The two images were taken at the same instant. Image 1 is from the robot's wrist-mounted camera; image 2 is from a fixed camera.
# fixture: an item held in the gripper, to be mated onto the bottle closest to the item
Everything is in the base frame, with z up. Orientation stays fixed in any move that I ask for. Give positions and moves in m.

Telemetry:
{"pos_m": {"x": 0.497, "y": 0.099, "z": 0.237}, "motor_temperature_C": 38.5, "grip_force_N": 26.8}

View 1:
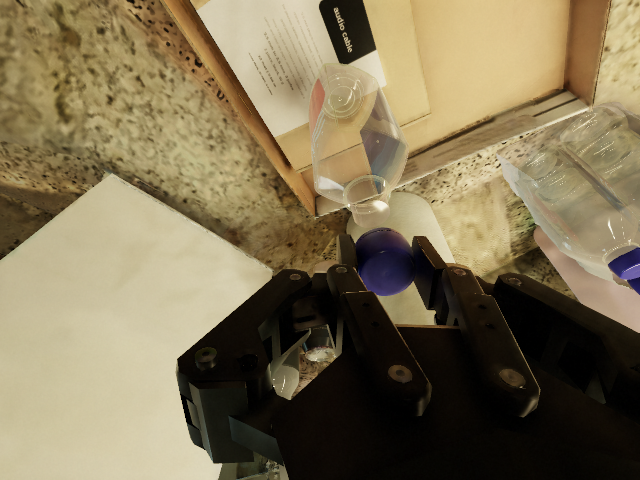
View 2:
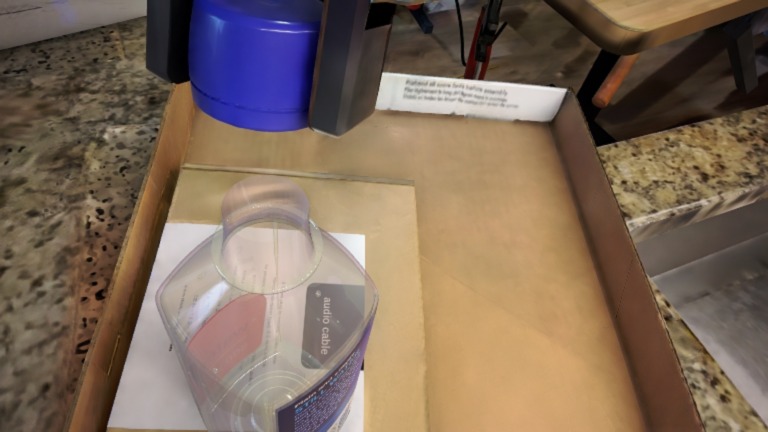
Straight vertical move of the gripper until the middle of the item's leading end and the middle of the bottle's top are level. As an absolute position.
{"x": 0.497, "y": 0.099, "z": 0.204}
